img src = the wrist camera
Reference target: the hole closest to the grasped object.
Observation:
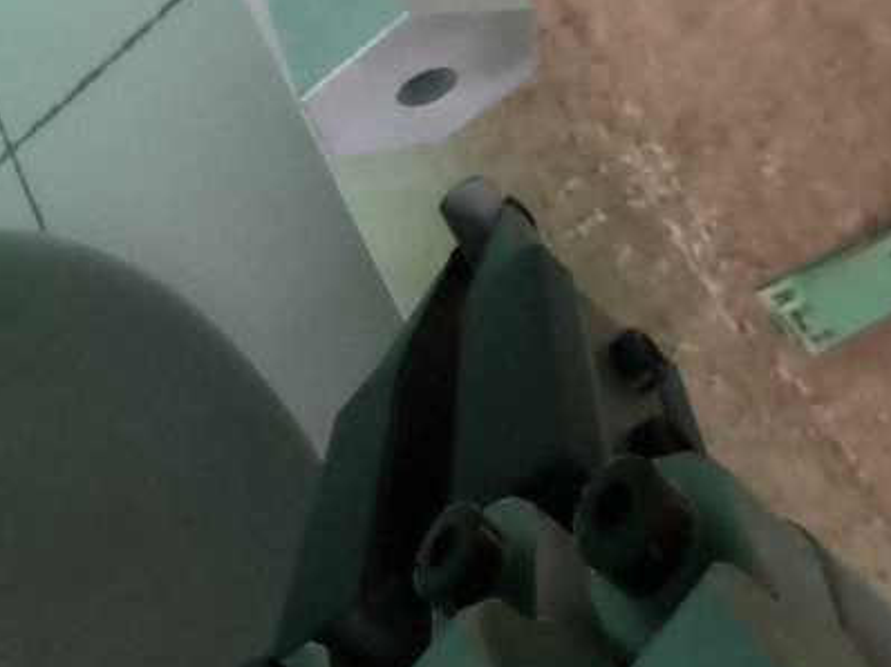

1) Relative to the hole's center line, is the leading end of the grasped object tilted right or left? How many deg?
8° left

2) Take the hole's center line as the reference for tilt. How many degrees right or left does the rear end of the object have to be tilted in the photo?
8° left.

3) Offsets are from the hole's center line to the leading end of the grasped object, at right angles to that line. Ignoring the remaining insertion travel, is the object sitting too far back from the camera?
No.

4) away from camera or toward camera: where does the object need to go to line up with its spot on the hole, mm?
away from camera, 2 mm
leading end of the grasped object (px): [464, 194]
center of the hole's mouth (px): [427, 87]
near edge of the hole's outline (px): [420, 72]
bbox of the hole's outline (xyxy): [396, 67, 458, 107]
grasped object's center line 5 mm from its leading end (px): [481, 220]
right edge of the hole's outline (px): [458, 73]
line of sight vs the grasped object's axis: 68°
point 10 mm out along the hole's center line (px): [450, 136]
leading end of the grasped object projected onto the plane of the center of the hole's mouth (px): [415, 86]
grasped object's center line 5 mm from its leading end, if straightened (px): [477, 223]
